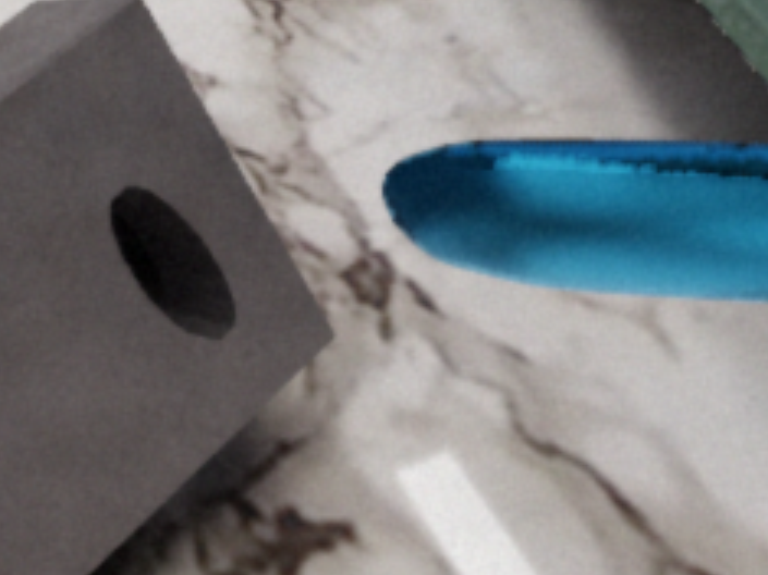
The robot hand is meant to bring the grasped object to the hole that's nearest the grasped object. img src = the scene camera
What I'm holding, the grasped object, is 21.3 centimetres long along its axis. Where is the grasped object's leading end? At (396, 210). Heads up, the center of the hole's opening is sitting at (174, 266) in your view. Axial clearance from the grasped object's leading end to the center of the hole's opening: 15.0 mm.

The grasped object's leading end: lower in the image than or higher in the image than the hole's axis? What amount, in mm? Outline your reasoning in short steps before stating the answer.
Leading end at (396, 210), hole at (174, 266)
Gap along the axis ≈ 15.0 mm
Pushed straight in, it lands at (269, 197)
Its miss has a component of 82.3 px up in the image
Scale that way ≈ 13.16 px/mm
Offset = 82.3 / 13.16 = 6.3 mm
Answer: 6.3 mm higher
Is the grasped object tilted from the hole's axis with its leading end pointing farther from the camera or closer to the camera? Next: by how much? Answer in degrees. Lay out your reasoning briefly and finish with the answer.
Leading end at (396, 210)
20 mm back along its center line: (626, 233)
If it were straight, that would be at (624, 235)
The difference has a component of 2.2 px farther from the camera
At about 11.81 px/mm, that's 2.2 / 11.81 = 0.2 mm
Its tail end leans asin(0.2 / 20) = 1° that way, so its leading end points closer to the camera
Answer: 1° closer
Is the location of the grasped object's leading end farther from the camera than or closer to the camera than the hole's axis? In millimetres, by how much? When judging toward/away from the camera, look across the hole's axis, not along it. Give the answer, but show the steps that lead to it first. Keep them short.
Leading end at (396, 210), hole at (174, 266)
Gap along the axis ≈ 15.0 mm
Pushed straight in, it lands at (269, 197)
Its miss has a component of 84.3 px farther from the camera
Scale that way ≈ 10.9 px/mm
Offset = 84.3 / 10.9 = 7.7 mm
Answer: 7.7 mm farther
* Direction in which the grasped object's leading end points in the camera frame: [-0.55, -0.06, 0.83]
